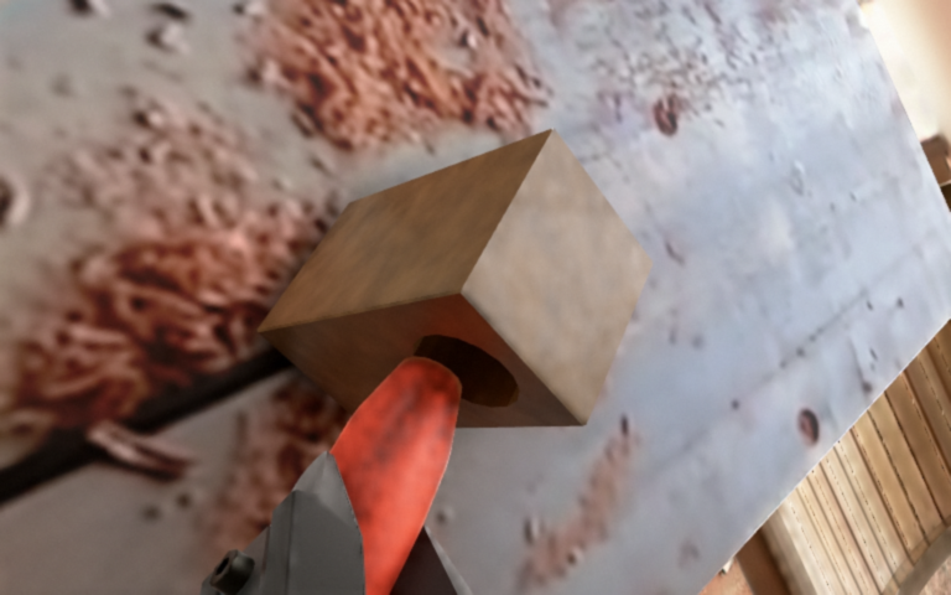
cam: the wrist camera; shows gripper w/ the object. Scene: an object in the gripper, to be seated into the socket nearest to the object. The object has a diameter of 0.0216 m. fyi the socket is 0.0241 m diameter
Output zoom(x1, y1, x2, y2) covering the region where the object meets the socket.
zoom(280, 230, 590, 540)
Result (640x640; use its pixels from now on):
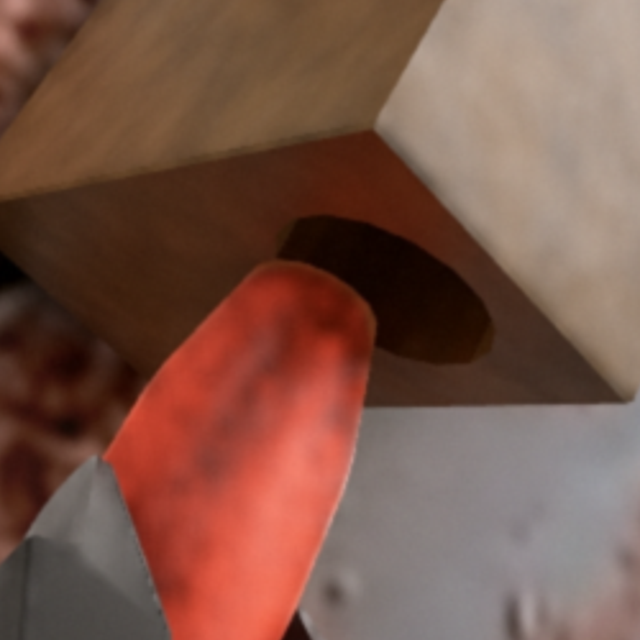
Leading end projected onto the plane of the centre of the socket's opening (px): (330, 272)
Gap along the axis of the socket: 4.1 mm
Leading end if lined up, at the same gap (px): (365, 325)
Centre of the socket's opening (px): (383, 292)
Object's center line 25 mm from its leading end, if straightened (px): (192, 520)
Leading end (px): (312, 304)

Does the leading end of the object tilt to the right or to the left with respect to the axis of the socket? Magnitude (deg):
Left, 2°

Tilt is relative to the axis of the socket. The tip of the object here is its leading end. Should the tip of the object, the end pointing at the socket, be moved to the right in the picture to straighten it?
Yes
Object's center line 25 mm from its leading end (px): (204, 518)

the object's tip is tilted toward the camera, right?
no

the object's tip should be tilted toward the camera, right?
yes

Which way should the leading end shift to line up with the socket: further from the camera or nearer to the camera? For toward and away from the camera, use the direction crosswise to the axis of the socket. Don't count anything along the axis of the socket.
Nearer

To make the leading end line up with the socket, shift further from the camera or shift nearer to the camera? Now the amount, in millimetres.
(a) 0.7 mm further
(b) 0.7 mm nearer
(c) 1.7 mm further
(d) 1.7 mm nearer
d

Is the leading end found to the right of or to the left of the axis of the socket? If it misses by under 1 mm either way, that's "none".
Left

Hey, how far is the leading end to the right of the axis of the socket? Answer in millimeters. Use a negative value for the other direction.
-5.7
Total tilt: 5°
